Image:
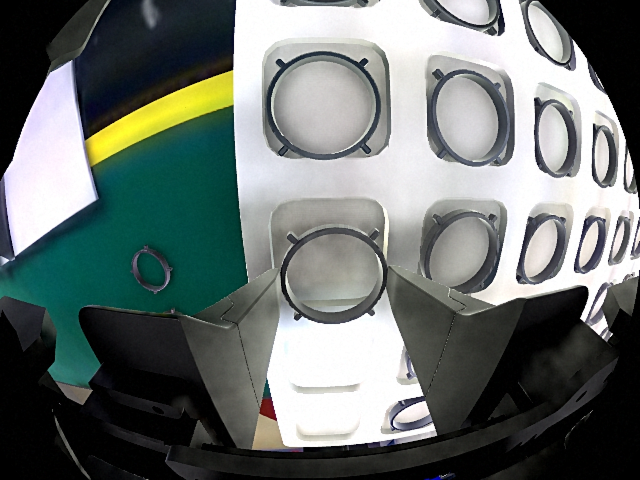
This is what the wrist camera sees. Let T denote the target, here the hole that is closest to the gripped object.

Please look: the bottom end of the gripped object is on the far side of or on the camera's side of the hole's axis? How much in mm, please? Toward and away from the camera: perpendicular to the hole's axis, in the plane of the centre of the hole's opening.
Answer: Far side, 7.7 mm
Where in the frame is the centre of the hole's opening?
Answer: [329, 256]
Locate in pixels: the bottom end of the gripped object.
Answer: [333, 273]
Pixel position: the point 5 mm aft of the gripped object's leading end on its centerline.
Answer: [334, 278]
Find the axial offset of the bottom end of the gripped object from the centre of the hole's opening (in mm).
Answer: 1.9 mm
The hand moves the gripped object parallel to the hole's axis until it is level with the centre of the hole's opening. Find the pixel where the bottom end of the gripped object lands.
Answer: [333, 271]
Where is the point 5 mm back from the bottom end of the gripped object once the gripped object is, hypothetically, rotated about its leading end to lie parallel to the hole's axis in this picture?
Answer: [334, 278]
